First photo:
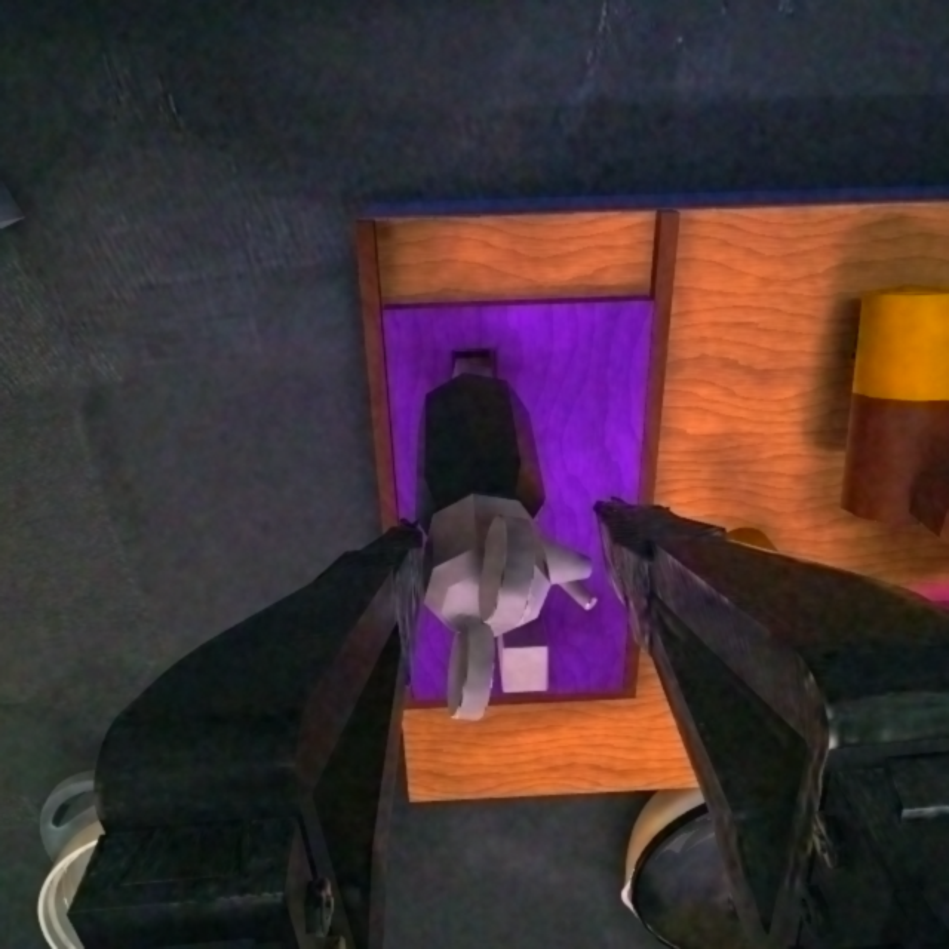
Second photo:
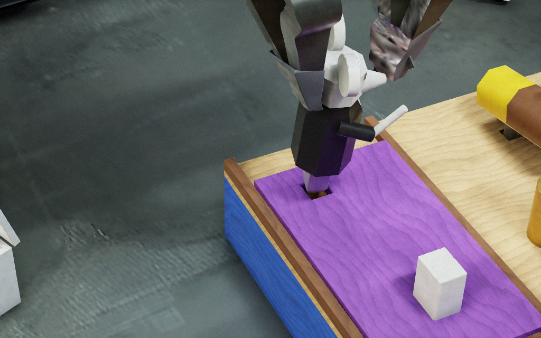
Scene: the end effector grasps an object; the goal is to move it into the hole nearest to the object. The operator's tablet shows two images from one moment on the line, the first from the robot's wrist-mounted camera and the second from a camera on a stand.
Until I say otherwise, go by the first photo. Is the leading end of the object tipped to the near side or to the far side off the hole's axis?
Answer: near side
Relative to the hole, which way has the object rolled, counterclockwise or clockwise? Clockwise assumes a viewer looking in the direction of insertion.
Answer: clockwise
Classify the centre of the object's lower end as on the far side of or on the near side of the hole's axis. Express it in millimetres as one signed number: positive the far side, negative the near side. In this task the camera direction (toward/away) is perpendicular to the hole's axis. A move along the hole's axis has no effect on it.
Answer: 0
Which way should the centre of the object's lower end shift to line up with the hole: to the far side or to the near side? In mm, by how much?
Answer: 0 mm
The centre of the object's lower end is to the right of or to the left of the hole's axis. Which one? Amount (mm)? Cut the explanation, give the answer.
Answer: left, 2 mm
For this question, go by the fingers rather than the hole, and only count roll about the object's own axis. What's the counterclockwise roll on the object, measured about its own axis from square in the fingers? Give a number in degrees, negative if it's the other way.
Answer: -18
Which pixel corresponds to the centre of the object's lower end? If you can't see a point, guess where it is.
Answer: [469, 373]
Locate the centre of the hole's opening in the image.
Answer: [475, 371]
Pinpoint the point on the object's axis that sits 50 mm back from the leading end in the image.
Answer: [478, 484]
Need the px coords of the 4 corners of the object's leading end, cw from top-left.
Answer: [458, 358], [487, 363], [480, 388], [451, 383]
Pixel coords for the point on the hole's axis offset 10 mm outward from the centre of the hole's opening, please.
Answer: [476, 382]
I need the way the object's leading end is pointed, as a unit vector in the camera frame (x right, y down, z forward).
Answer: [-0.04, -0.60, 0.80]
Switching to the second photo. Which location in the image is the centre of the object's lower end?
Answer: [313, 187]
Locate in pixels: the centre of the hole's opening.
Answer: [316, 188]
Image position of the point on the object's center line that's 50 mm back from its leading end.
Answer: [328, 116]
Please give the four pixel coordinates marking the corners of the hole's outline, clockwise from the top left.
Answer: [299, 184], [321, 177], [333, 192], [311, 199]
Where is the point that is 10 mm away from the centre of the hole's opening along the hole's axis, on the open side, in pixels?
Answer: [317, 172]
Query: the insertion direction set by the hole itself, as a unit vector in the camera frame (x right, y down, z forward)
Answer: [-0.02, 0.76, 0.65]
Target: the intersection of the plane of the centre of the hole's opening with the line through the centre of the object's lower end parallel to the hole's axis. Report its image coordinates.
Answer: [313, 189]
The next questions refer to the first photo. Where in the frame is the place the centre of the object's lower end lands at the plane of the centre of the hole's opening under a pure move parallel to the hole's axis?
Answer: [469, 372]
